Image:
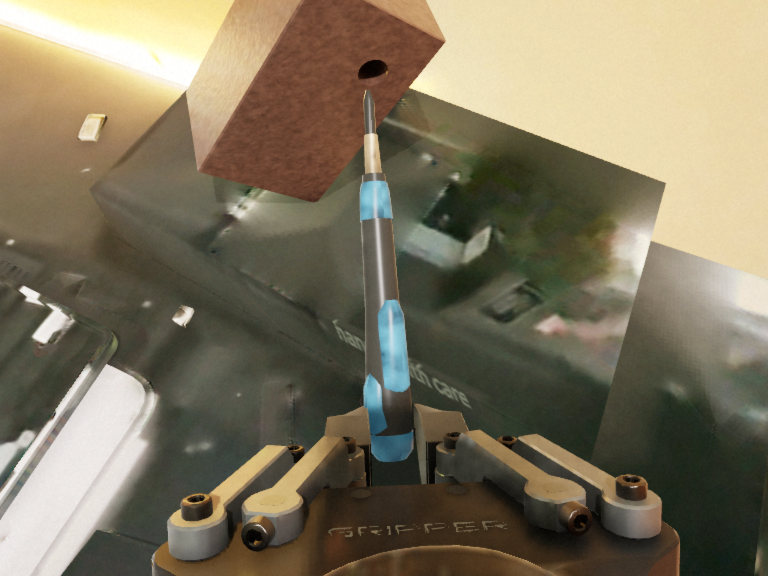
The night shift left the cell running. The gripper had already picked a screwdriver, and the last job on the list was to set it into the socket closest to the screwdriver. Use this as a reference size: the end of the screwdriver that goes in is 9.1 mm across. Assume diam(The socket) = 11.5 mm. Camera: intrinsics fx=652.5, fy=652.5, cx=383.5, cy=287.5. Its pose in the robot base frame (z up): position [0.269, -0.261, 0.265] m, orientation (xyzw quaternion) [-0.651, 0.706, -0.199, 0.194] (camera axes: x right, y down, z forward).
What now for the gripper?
Swing the screwdriver's tail end 16 degrees right and 27 degrees to the near side, pivoting on its leading end. Shift the screwdriver 4.0 mm right and 7.7 mm to the far side. Then slide it straight in.

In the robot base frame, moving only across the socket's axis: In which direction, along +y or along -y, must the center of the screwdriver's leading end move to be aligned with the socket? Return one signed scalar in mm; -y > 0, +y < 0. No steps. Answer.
5.7

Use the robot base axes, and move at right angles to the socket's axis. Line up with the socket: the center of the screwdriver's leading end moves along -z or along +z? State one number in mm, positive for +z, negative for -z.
-6.5

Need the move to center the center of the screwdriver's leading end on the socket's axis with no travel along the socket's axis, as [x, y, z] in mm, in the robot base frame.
[1.1, -5.7, -6.5]
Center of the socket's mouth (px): (373,72)
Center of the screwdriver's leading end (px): (367,90)
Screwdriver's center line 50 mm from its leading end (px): (377,232)
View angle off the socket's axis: 41 degrees

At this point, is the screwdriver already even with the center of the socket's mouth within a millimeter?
No
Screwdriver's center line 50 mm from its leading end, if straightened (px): (406,196)
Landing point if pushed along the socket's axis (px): (357,61)
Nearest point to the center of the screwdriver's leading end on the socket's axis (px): (384,101)
